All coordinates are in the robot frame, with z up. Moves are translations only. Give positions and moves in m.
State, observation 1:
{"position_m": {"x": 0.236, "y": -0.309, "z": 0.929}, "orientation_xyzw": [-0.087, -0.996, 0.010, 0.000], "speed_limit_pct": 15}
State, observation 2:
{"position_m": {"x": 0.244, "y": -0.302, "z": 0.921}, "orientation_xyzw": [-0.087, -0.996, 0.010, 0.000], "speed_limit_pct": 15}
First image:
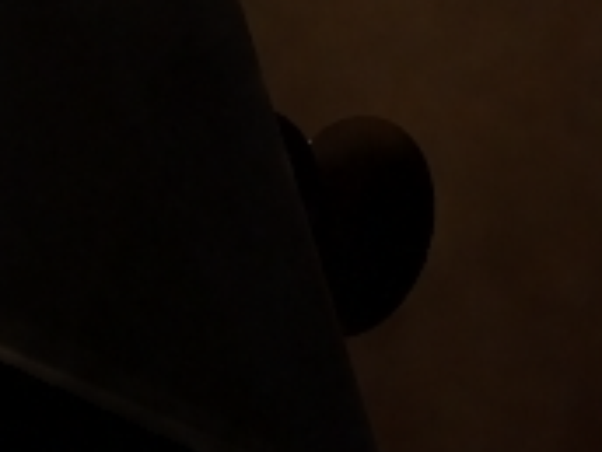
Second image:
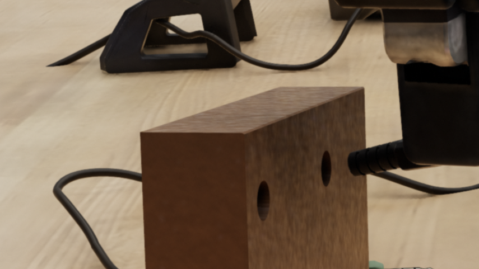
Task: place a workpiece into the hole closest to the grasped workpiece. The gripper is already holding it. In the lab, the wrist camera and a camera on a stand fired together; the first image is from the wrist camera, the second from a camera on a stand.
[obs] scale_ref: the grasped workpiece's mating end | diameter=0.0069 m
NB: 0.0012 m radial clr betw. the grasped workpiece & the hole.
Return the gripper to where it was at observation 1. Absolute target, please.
{"x": 0.236, "y": -0.309, "z": 0.929}
